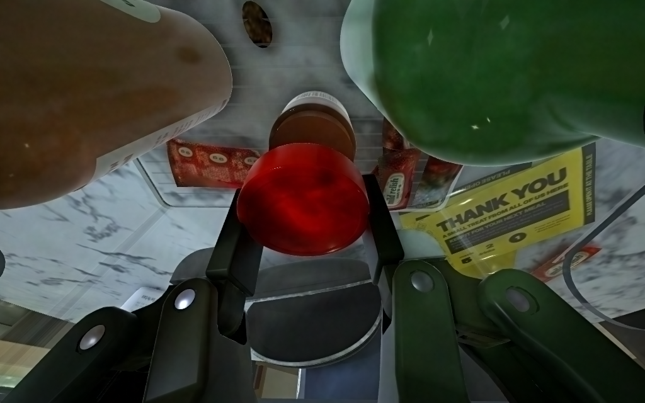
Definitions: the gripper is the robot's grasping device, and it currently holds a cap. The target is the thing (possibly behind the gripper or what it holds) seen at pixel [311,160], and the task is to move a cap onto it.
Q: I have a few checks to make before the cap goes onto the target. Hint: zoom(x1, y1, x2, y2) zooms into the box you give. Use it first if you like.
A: zoom(210, 60, 420, 270)
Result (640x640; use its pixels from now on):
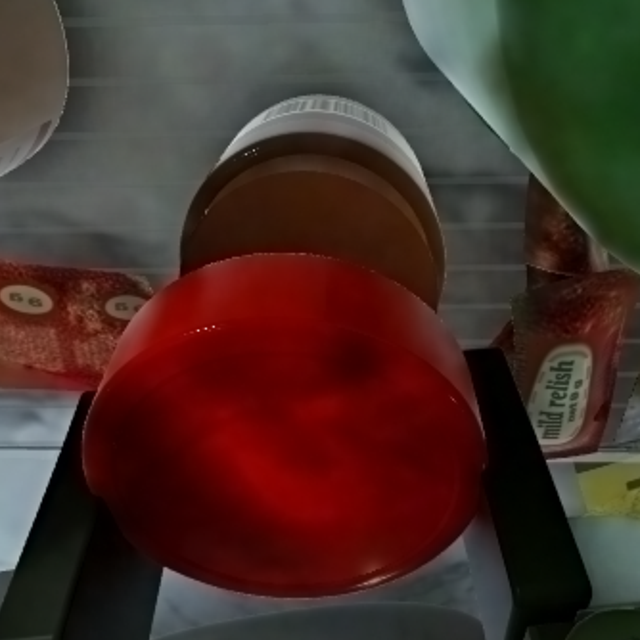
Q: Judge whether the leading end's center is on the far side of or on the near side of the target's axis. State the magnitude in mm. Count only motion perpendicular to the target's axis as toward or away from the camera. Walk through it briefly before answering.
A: Leading end at (294, 416), target at (308, 306)
Gap along the axis ≈ 24.0 mm
Pushed straight on, it lands at (306, 328)
Its miss has a component of 21.3 px to the far side
Scale that way ≈ 5.83 px/mm
Offset = 21.3 / 5.83 = 3.7 mm
Answer: 3.7 mm to the far side
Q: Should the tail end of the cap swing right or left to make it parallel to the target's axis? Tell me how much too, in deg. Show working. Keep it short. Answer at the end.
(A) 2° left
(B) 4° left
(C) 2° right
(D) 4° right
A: Leading end at (294, 416)
10 mm back along its center line: (289, 474)
If it were straight, that would be at (286, 468)
The difference has a component of 3.2 px right
At about 8.88 px/mm, that's 3.2 / 8.88 = 0.4 mm
Its tail end leans asin(0.4 / 10) = 2° that way, so its leading end points left
Answer: A
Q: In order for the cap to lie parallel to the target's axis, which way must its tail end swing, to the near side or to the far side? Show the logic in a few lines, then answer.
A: If it were straight, the cap would be seen about 36° from end-on
It's seen about 41° from end-on
Its tail end leans 41 - 36 = 5° to the far side, so its leading end points to the near side
Answer: near side
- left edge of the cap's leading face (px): (111, 394)
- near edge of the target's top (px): (327, 171)
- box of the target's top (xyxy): [178, 170, 438, 411]
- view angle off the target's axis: 26°
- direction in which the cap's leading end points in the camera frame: [0.00, -0.68, 0.74]
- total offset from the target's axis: 3.7 mm
